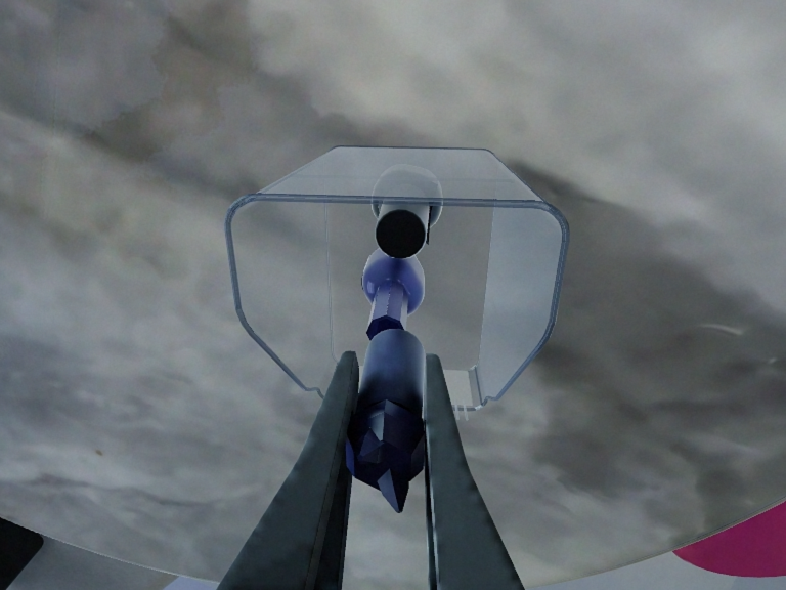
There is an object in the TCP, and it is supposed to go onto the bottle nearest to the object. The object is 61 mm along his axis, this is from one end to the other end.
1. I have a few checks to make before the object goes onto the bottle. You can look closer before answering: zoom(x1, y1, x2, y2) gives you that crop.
zoom(300, 240, 500, 440)
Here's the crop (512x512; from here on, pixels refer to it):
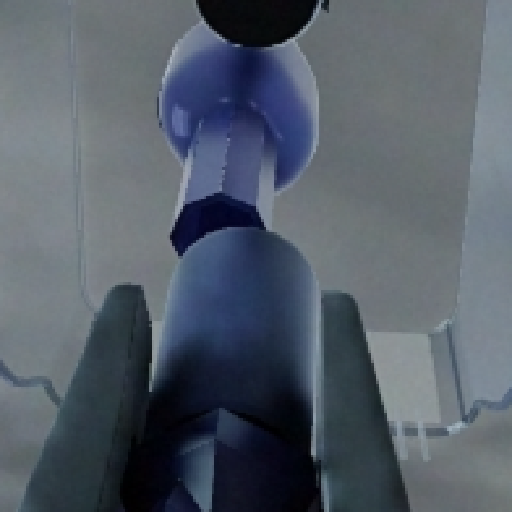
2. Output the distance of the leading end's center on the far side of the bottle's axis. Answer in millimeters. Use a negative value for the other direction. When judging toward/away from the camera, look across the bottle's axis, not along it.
-4.9
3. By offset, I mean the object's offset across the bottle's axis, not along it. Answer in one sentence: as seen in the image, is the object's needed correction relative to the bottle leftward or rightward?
Its needed correction is leftward.
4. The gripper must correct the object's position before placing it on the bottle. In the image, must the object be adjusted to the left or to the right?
To the left
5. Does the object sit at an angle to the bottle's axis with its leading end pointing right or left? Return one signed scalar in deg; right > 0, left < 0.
0
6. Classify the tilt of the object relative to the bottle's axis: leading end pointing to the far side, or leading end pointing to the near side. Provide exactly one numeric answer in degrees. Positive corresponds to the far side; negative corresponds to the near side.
1
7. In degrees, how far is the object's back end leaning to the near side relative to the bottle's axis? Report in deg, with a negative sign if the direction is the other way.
1
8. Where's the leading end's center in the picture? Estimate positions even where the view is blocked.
(244, 292)
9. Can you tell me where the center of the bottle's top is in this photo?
(219, 238)
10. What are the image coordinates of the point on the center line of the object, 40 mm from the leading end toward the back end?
(223, 477)
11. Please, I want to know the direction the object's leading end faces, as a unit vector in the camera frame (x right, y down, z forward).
[0.06, -0.37, 0.93]
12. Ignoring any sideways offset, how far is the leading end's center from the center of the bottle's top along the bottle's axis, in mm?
23.5 mm
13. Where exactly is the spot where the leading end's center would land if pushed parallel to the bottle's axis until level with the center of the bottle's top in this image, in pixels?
(254, 215)
